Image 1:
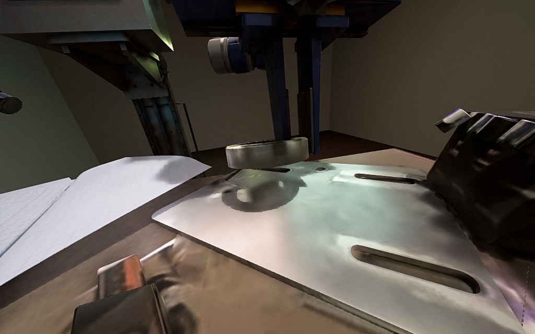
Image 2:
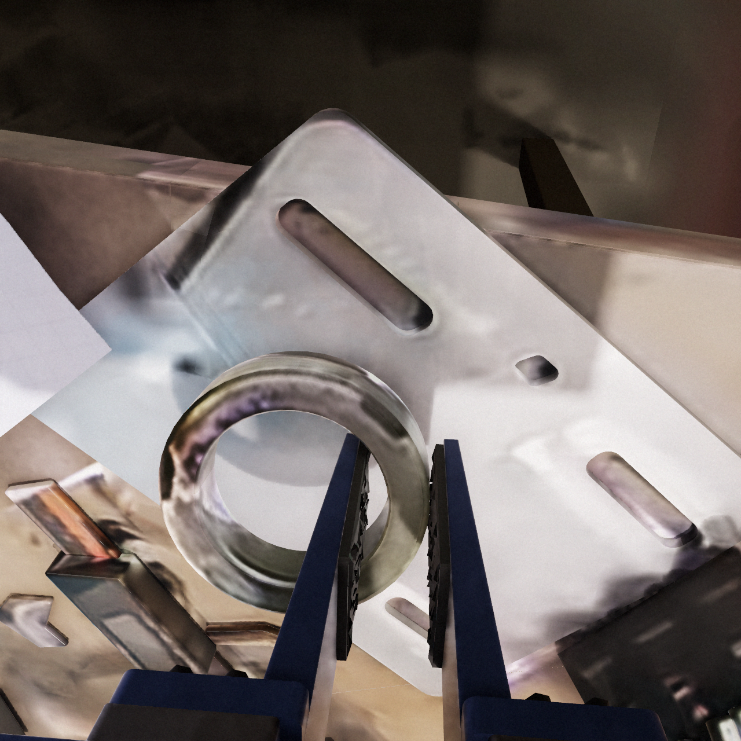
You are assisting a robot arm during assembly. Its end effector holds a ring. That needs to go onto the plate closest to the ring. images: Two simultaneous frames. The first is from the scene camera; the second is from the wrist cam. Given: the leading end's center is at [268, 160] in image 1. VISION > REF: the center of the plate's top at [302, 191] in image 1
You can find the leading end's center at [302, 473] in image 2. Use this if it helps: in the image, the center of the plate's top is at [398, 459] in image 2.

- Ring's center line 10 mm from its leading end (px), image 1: [266, 148]
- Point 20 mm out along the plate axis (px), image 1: [301, 170]
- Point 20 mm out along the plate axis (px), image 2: [393, 501]
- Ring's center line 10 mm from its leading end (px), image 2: [295, 491]
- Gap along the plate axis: 29.3 mm
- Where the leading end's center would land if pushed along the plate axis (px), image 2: [321, 413]
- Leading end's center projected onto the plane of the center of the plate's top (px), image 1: [271, 189]
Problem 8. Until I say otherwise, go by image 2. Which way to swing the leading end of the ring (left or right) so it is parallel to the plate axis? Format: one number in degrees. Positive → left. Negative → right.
0
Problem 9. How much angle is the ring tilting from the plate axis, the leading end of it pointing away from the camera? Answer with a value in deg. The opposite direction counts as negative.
+12
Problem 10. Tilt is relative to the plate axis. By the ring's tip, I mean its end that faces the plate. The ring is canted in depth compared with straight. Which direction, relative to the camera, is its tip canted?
Away from the camera
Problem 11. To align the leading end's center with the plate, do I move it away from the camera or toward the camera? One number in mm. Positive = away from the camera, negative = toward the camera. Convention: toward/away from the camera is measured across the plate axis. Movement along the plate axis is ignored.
+10.5
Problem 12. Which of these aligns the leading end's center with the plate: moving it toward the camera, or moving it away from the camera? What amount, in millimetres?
10.5 mm away
